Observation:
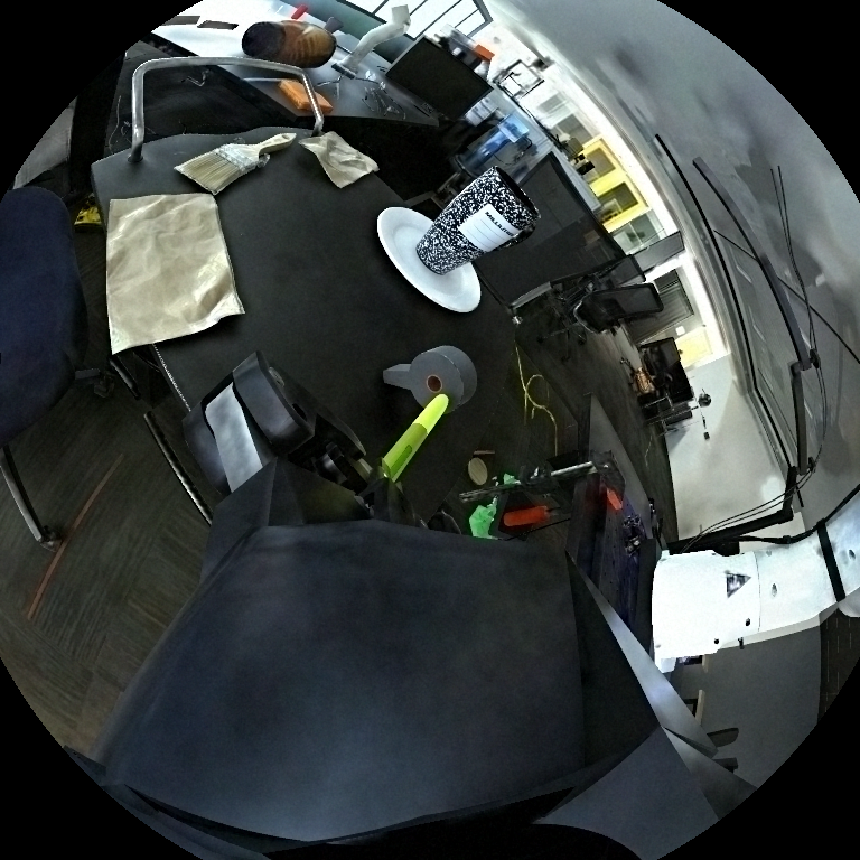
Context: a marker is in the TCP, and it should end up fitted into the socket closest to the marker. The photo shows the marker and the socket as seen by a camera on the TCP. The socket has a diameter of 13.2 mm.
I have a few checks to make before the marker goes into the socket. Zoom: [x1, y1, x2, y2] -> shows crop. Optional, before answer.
[400, 320, 520, 440]
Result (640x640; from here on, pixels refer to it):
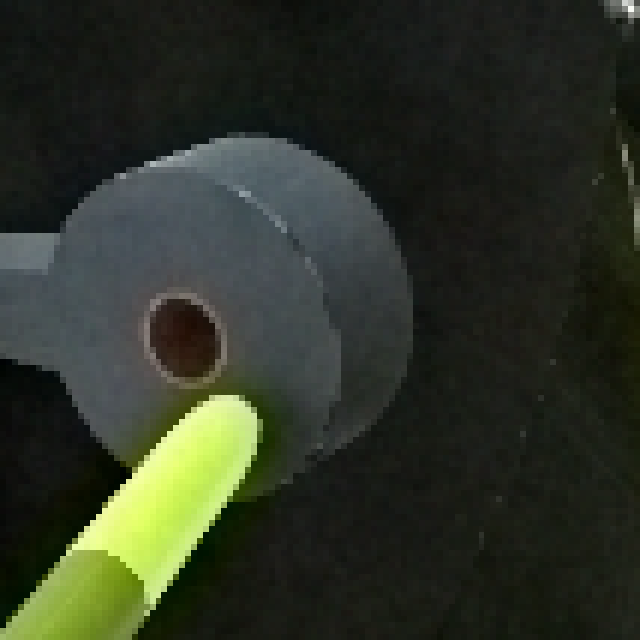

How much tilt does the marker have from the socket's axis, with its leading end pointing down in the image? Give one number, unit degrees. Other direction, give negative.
-10

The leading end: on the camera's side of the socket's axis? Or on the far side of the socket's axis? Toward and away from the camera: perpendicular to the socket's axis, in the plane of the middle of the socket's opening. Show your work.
Leading end at [231, 421], socket at [184, 339]
Gap along the axis ≈ 13.4 mm
Pushed straight in, it lands at [279, 392]
Its miss has a component of 57.2 px towards the camera
Scale that way ≈ 5.23 px/mm
Offset = 57.2 / 5.23 = 10.9 mm
Final answer: Camera's side

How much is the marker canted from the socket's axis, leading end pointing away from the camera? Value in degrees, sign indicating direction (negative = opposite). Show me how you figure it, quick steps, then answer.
Leading end at [231, 421]
50 mm back along its center line: [101, 590]
If it were straight, that would be at [14, 554]
The difference has a component of 49.3 px towards the camera
At about 5.74 px/mm, that's 49.3 / 5.74 = 8.6 mm
Its back end leans asin(8.6 / 50) = 10° that way, so its leading end points away from the camera
Final answer: 10
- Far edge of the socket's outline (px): [155, 356]
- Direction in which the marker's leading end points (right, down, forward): [0.35, -0.48, 0.81]
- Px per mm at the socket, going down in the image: 6.5
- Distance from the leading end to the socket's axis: 17.9 mm
